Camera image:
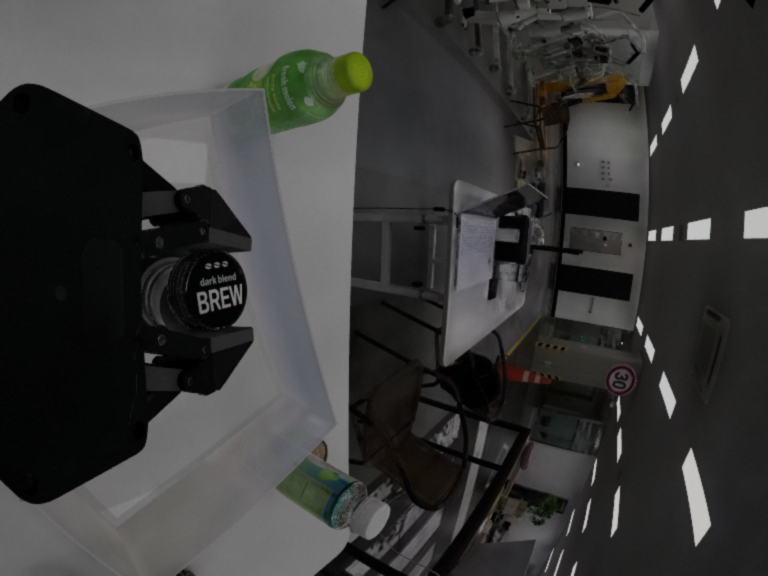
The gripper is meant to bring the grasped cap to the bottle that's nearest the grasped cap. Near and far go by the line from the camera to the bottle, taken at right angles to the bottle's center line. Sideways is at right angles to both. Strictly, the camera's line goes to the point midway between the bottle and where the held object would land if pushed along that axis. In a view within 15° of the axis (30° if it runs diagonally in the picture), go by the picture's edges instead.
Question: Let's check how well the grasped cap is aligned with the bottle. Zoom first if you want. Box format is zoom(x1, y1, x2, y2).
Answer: zoom(100, 190, 290, 380)
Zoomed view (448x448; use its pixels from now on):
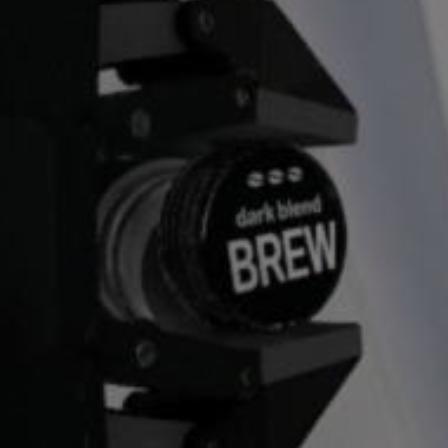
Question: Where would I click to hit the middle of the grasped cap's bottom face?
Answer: (232, 237)
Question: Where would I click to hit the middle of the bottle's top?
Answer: (211, 269)
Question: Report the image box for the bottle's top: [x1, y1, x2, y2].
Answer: [141, 191, 276, 343]
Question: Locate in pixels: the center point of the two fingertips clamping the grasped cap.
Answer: (304, 235)
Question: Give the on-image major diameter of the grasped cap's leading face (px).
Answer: 183 px
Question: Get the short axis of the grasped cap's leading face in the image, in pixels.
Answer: 148 px
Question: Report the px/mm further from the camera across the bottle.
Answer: 4.0
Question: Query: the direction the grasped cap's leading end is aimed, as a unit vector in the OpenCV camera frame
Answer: [-0.89, 0.02, 0.46]
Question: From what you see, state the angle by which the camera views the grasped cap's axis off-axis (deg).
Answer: 32°
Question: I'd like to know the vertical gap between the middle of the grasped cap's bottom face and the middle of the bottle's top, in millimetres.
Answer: 7.2 mm
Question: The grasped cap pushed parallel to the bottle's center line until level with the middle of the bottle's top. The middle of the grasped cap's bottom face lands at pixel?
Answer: (218, 232)
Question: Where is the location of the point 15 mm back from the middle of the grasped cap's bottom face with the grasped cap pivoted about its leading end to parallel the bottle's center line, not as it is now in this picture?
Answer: (264, 248)
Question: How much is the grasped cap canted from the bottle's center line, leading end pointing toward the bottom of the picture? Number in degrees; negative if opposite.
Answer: +11
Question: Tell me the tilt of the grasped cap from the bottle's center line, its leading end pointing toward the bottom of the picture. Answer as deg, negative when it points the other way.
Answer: +11
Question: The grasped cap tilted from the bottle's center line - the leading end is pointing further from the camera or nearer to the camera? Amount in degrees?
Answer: nearer, 3°
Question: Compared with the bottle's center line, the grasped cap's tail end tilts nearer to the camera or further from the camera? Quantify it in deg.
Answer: further, 3°
